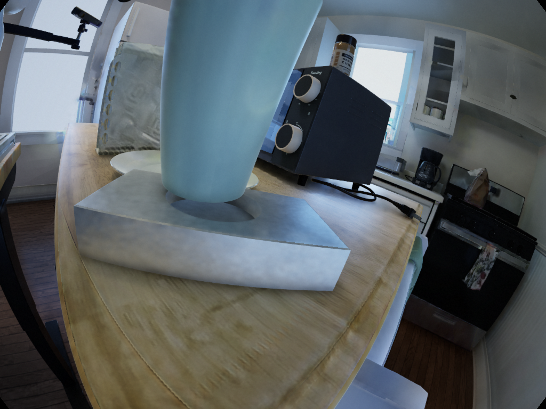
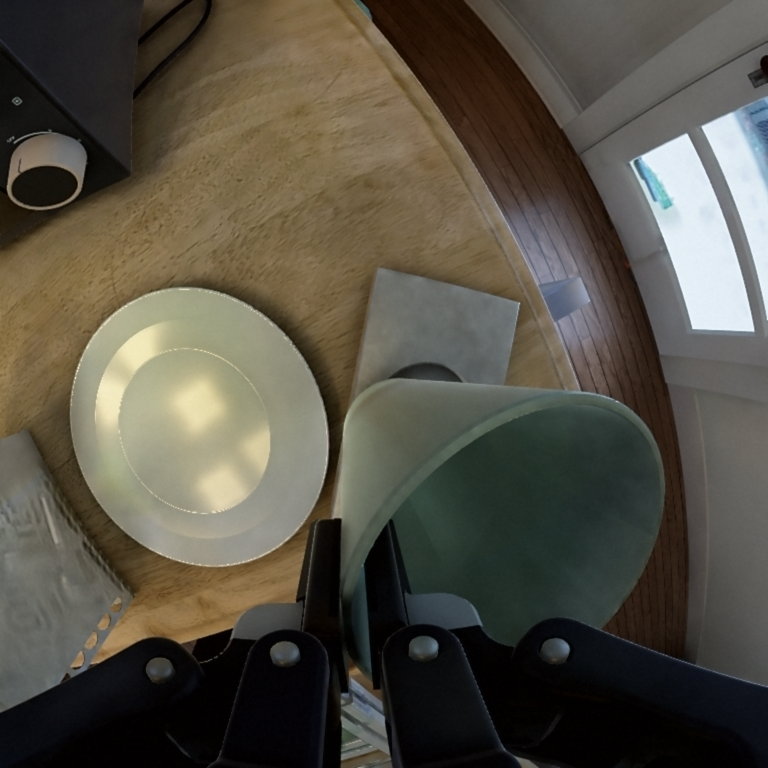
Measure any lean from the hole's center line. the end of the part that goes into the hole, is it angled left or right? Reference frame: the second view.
left
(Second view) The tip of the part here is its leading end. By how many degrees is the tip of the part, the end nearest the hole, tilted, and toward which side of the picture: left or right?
6° to the left
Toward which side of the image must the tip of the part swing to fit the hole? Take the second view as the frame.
Right
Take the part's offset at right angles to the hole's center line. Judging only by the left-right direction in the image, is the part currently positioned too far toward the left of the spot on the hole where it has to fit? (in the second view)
Yes
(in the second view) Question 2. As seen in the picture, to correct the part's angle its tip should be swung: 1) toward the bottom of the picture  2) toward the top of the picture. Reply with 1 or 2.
1
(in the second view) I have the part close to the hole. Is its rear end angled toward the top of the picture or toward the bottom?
Bottom
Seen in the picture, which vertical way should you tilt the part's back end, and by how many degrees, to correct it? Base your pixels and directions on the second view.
Up, 2°
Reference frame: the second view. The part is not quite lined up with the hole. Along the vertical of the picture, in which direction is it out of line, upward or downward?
Downward
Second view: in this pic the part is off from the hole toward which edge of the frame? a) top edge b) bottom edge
b
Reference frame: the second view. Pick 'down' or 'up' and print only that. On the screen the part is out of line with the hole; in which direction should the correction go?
up
